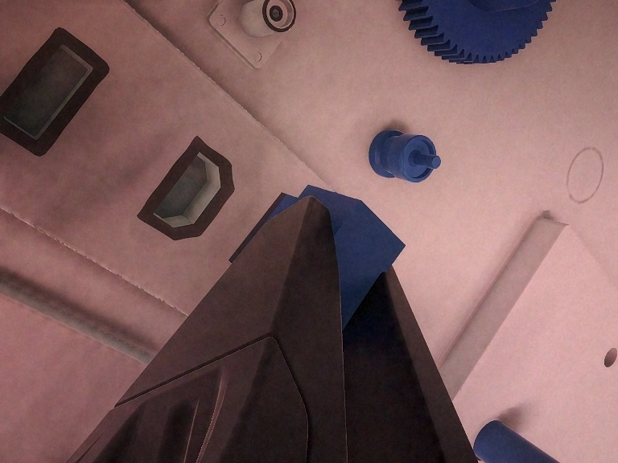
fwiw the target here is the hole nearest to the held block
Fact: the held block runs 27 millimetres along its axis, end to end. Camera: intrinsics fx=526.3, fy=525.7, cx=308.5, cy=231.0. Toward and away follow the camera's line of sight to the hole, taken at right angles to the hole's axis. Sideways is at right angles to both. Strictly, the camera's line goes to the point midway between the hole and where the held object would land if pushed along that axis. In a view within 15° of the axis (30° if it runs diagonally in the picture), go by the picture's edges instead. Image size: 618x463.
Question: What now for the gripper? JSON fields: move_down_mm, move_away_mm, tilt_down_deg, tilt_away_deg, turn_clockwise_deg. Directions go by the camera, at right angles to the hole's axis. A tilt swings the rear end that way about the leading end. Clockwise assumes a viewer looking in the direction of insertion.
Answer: {"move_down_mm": 0.3, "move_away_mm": -6.1, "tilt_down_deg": 1, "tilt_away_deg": 0, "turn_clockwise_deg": 0}
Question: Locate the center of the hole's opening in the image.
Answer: [192, 194]
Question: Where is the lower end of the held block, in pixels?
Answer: [269, 237]
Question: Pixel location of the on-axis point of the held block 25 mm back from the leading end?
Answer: [337, 273]
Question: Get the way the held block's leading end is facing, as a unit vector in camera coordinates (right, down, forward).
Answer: [-0.49, -0.21, 0.85]
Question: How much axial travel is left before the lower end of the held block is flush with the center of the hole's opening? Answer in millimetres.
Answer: 33.1 mm
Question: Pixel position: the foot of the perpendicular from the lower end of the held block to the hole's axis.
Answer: [244, 224]
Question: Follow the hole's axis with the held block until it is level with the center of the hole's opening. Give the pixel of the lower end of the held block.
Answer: [213, 205]
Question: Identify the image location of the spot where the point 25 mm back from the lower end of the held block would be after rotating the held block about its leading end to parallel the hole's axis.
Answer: [337, 277]
